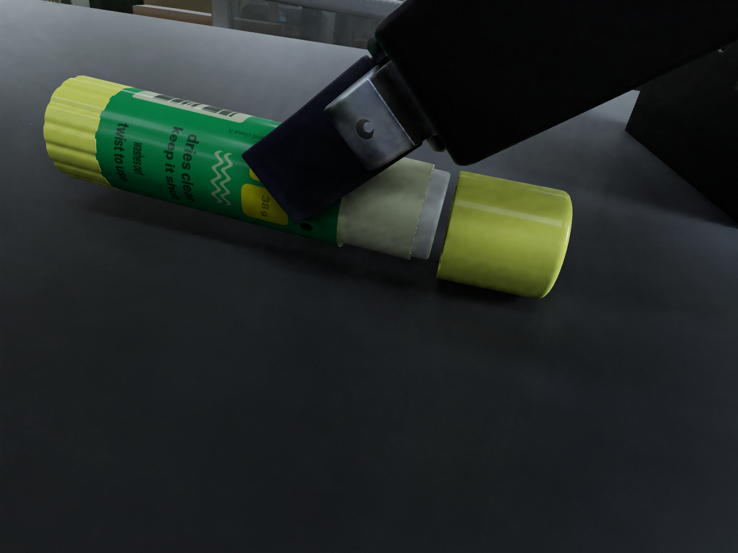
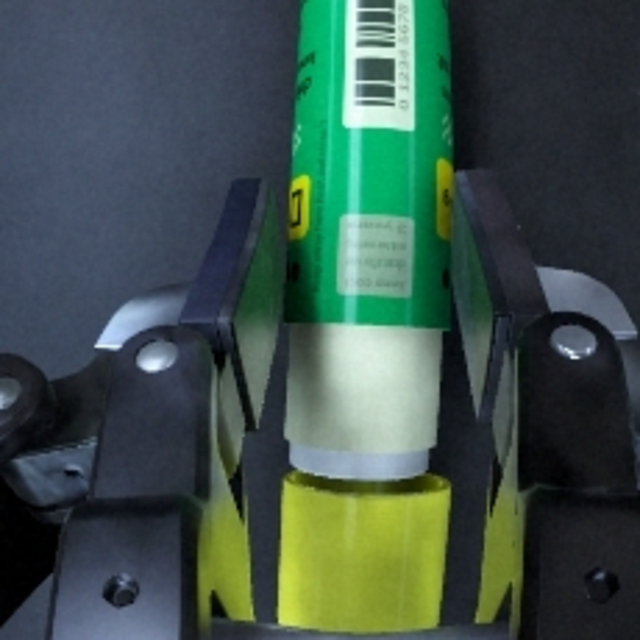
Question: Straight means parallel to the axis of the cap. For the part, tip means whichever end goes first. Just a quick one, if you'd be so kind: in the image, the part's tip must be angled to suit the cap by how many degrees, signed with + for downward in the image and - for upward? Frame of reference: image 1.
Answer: -2.7°
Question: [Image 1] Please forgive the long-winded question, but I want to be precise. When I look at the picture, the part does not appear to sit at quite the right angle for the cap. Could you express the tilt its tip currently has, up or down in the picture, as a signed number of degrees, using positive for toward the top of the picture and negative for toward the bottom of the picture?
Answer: -2.7°
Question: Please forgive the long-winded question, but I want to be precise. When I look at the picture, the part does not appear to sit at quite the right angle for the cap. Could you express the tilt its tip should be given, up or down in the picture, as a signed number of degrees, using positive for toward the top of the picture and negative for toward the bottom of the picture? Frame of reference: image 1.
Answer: +2.7°
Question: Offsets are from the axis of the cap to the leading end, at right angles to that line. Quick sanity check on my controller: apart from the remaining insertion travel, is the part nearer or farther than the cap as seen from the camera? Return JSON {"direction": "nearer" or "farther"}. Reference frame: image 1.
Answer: {"direction": "nearer"}
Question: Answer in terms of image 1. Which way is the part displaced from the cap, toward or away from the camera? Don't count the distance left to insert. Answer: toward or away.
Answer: toward
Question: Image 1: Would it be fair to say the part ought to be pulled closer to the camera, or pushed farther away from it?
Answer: pushed
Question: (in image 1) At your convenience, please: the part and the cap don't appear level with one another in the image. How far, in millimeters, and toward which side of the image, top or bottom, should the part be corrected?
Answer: Toward the bottom, 1.7 mm
